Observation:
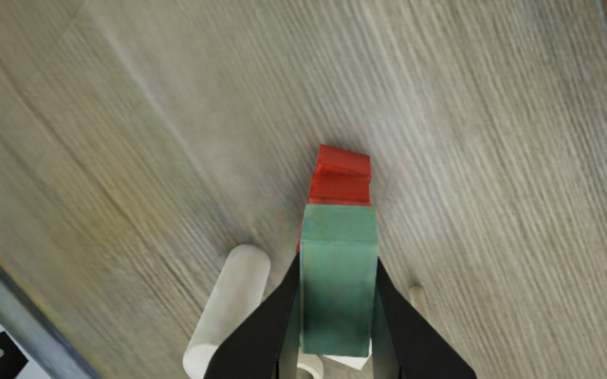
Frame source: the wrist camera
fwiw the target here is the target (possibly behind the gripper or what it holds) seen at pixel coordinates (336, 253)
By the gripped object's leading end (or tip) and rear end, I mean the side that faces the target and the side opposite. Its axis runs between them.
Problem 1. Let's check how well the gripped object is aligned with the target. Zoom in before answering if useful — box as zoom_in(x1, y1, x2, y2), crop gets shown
zoom_in(270, 139, 510, 379)
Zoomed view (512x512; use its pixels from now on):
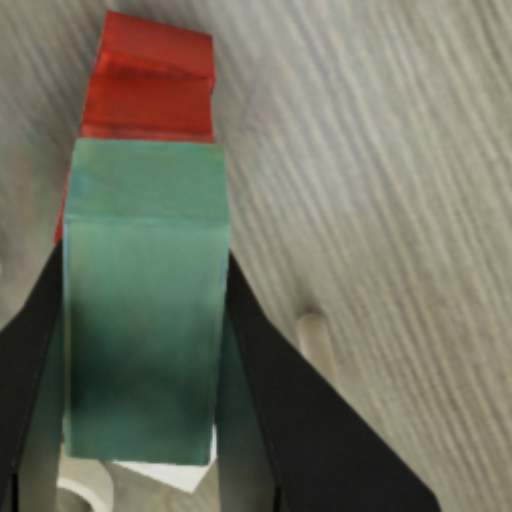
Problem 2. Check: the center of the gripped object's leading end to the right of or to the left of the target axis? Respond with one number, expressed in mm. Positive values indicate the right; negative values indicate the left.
0.9
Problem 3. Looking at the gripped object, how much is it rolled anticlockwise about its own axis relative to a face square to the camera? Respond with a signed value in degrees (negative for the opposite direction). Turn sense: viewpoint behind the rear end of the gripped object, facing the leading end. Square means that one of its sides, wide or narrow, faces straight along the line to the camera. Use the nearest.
0
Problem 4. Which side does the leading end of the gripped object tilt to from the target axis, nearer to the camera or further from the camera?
Nearer
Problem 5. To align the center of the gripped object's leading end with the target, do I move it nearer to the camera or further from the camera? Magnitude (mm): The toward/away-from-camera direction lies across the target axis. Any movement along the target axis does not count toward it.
5.8 mm further
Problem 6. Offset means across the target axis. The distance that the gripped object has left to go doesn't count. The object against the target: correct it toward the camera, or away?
away
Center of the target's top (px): (141, 243)
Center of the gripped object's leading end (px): (144, 261)
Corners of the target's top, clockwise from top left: (78, 123), (215, 130), (199, 351), (76, 343)
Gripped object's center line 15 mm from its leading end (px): (143, 306)
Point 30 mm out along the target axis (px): (136, 322)
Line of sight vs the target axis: 33°
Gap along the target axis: 16.0 mm
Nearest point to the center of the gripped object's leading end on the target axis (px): (139, 283)
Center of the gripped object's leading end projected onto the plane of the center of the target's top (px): (146, 222)
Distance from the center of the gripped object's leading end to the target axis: 5.9 mm
